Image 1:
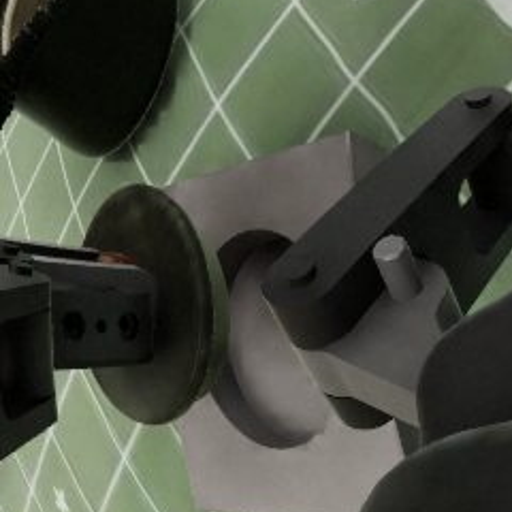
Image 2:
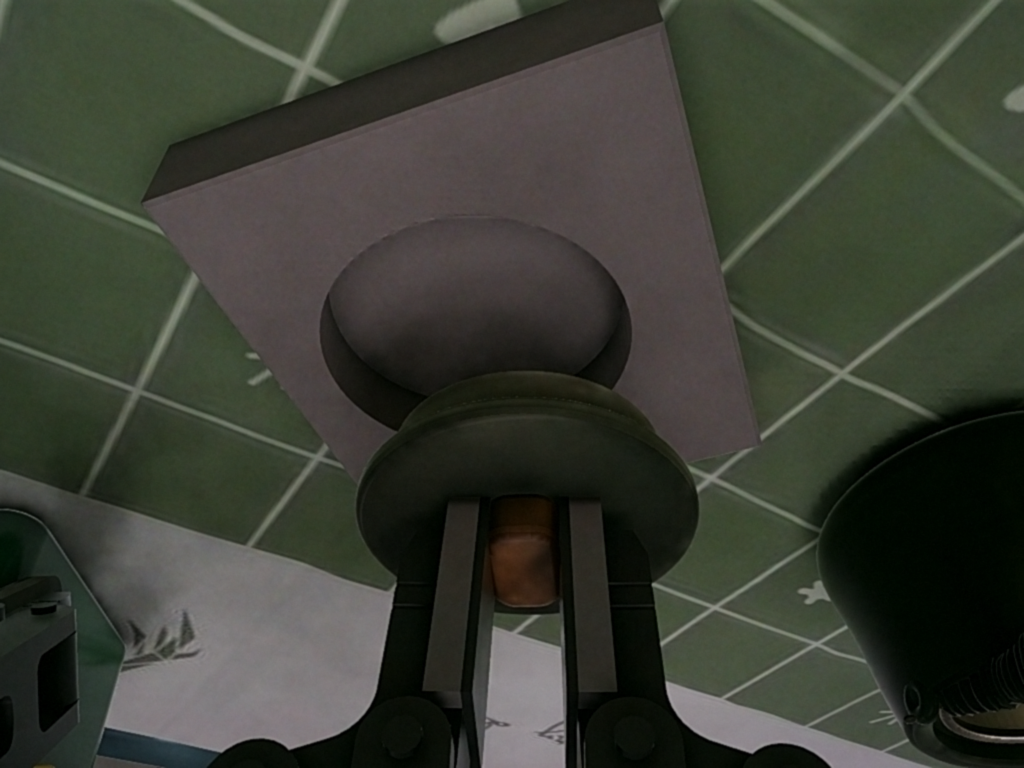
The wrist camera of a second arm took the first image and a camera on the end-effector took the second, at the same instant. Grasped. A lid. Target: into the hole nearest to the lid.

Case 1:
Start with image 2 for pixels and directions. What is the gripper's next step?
Swing the lid's rear end 2 degrees right, pivoting on its leading end. Move the lid 9.4 mm left and 4.0 mm towards the camera. Then guide it straight in.
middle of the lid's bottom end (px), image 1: (170, 308)
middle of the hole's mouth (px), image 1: (260, 338)
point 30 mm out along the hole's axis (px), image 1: (184, 332)
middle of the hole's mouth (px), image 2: (476, 346)
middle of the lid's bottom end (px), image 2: (527, 464)
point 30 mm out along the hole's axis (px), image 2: (475, 460)
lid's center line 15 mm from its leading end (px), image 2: (526, 532)
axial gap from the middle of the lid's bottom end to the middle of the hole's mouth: 27.9 mm
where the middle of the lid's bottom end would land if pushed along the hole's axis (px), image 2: (522, 359)
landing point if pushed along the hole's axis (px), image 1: (240, 317)
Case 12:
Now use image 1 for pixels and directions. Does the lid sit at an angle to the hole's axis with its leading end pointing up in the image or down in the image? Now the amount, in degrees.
0 degrees
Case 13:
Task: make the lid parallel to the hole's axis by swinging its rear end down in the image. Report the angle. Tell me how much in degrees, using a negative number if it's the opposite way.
0
